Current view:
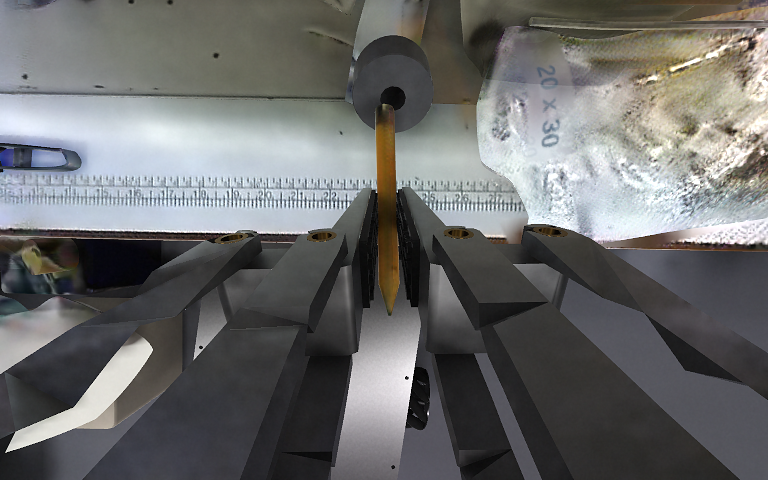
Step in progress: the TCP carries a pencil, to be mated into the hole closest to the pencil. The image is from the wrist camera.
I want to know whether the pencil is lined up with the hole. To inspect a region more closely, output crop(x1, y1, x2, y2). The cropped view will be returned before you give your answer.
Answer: crop(330, 70, 450, 190)
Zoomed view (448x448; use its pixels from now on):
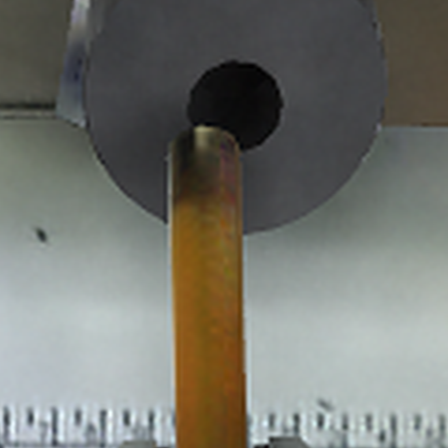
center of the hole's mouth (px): (234, 109)
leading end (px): (203, 147)
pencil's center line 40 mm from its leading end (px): (209, 373)
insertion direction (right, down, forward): [-0.02, -0.87, 0.49]
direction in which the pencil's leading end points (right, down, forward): [-0.02, -0.97, 0.23]
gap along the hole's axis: 9 mm
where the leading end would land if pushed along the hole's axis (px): (202, 114)

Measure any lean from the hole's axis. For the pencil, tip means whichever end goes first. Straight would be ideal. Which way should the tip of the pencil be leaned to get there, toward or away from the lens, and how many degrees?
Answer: Away from the lens, 15°

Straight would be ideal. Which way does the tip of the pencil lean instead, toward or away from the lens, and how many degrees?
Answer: Toward the lens, 15°

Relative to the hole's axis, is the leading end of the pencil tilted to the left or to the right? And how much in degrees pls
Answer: right, 1 deg
